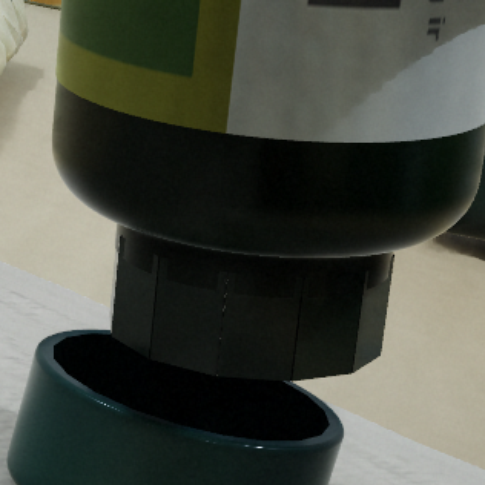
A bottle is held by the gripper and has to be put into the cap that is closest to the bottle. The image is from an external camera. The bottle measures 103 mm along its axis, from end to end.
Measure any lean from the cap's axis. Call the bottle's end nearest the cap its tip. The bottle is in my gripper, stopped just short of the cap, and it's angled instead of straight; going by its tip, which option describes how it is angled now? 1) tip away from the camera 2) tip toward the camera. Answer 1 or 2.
1
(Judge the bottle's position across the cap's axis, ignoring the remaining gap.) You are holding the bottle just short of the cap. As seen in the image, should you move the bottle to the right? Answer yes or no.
No
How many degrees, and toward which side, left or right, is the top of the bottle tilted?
9 degrees, left
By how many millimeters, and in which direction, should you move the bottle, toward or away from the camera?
2 mm toward the camera
